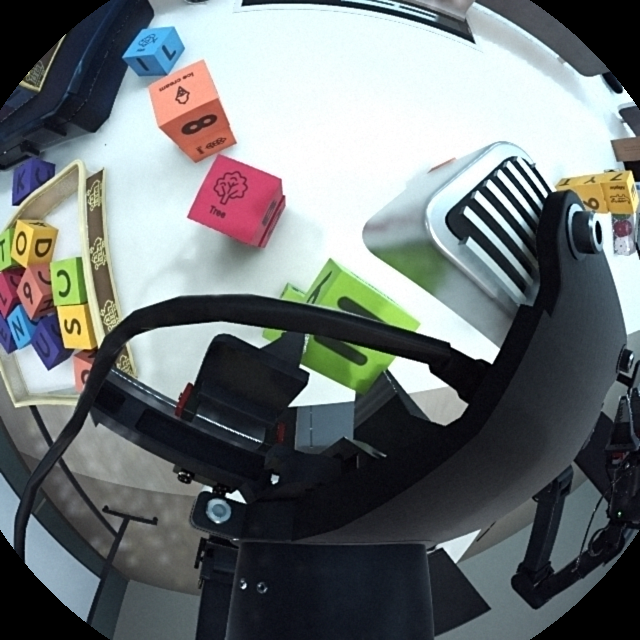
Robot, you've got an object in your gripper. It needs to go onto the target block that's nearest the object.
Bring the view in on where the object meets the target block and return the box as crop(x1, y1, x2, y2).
crop(220, 170, 440, 390)
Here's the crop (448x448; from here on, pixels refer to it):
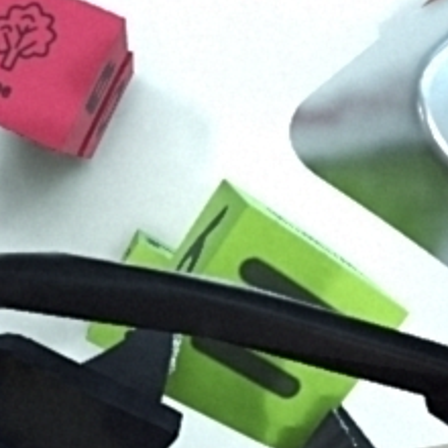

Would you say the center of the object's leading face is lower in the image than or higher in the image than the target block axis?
higher

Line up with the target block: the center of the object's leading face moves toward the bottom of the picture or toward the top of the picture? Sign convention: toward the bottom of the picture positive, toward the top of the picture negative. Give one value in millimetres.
27.6

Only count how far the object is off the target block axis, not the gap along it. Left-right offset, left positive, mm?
-24.8 mm

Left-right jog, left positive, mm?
24.8 mm

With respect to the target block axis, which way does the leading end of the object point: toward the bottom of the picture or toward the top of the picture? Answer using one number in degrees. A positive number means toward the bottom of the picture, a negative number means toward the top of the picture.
-6

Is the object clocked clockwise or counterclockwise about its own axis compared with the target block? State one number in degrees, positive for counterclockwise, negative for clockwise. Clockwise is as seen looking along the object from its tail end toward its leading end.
-1
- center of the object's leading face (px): (245, 282)
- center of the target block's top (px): (161, 317)
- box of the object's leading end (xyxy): [139, 176, 347, 376]
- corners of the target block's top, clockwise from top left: (139, 240), (238, 296), (182, 389), (84, 339)
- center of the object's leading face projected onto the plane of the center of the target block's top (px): (218, 253)
